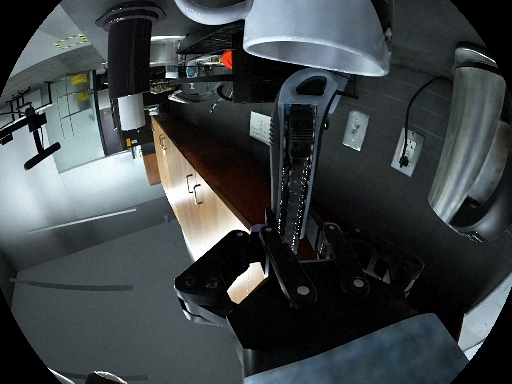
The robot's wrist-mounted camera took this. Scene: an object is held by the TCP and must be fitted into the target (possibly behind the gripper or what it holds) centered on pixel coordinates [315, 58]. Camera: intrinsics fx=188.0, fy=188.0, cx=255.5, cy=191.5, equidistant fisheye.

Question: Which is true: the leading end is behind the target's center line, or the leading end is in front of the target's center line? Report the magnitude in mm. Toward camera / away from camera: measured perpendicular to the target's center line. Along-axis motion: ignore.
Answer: Unclear from this view: probably between 2.0 mm behind and 19.0 mm behind. I'd look again from closer, or from another side.

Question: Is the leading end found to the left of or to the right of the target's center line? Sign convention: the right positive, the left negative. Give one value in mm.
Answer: -0.3

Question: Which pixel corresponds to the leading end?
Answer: [314, 68]

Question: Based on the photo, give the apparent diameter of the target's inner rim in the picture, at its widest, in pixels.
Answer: 135 px

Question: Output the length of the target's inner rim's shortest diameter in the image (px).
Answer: 22 px

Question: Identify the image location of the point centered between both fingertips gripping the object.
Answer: [288, 216]

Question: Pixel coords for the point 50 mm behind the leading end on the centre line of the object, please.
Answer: [310, 138]

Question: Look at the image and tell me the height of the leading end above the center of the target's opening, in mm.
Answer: 5.2 mm

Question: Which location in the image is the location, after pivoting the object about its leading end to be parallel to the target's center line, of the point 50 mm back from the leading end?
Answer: [304, 137]

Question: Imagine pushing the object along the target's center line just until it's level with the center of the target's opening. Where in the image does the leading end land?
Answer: [315, 60]
